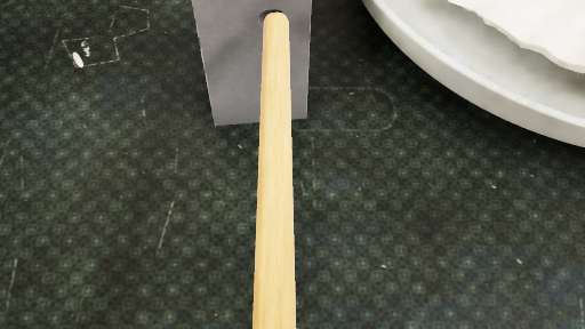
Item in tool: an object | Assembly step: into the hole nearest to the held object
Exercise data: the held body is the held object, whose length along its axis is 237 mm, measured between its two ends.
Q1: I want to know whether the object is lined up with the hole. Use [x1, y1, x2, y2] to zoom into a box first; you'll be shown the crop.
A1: [200, 0, 350, 150]
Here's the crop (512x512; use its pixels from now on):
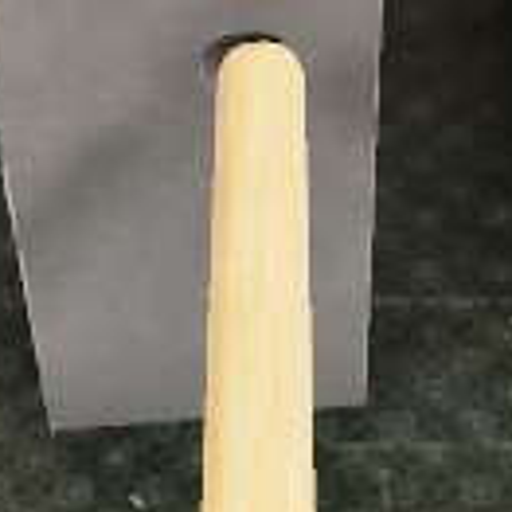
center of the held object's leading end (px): (261, 69)
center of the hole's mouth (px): (246, 68)
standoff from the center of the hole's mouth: 5 mm
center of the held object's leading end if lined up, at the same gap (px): (252, 119)
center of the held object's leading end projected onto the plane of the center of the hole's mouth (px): (254, 17)
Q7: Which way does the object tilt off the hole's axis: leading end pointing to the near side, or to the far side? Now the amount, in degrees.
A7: 9° to the far side
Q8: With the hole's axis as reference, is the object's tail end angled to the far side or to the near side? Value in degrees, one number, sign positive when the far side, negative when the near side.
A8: -9
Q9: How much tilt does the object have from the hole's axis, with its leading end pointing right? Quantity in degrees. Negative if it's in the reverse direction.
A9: 5
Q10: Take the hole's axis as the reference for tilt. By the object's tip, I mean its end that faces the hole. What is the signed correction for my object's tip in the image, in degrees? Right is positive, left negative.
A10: -5°
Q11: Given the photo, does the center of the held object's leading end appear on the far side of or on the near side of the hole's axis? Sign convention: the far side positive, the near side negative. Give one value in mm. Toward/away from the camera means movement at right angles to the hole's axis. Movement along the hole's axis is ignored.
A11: -4
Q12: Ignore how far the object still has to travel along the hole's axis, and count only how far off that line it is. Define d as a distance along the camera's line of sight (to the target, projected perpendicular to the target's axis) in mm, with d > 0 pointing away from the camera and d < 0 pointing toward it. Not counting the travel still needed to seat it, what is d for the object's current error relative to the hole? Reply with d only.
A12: -4
